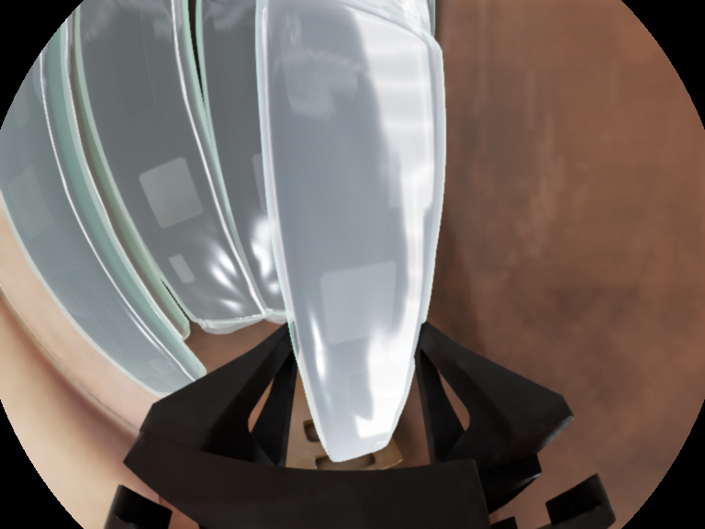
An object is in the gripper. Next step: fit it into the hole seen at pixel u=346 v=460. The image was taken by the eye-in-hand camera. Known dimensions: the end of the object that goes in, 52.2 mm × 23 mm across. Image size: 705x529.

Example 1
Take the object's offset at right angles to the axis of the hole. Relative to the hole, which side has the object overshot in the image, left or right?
Right
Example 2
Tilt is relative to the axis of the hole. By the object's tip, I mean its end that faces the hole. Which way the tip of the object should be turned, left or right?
It should be turned to the left.
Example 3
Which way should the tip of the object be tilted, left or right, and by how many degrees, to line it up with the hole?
Left, 4 degrees
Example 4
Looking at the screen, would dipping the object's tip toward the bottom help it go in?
No
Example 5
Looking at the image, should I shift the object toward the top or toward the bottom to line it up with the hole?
Shift it toward the bottom of the image.
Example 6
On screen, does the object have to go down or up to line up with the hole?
Down
